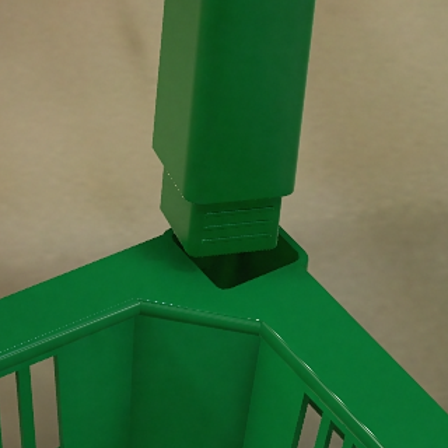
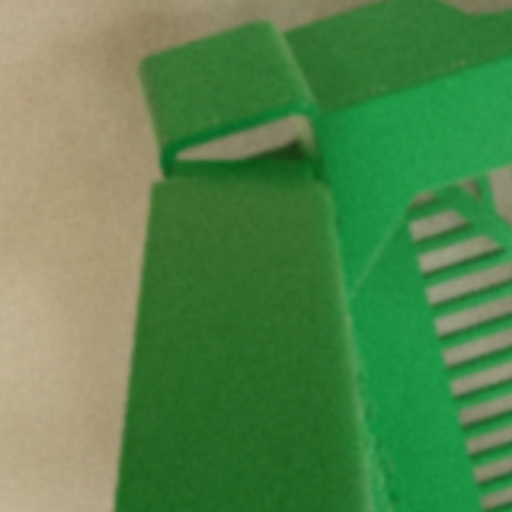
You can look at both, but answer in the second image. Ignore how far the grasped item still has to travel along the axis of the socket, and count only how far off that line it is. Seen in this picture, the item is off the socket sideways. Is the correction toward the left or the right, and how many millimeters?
Toward the right, 3 mm
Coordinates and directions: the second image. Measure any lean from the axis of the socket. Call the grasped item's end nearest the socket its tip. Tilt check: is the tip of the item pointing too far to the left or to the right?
right
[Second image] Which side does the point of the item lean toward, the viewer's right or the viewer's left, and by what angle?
The viewer's right, 7°
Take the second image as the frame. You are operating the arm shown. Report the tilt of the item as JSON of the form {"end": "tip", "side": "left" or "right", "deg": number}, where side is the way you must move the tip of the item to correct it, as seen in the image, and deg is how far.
{"end": "tip", "side": "left", "deg": 7}
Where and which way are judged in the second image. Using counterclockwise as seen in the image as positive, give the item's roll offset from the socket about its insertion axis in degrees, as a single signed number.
-15
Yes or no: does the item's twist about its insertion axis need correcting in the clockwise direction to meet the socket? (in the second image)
No
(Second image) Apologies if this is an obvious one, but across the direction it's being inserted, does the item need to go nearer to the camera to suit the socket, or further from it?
nearer
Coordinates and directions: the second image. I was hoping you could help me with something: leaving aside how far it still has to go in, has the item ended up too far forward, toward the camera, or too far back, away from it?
back
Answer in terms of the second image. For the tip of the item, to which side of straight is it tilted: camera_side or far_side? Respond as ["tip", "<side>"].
["tip", "far_side"]
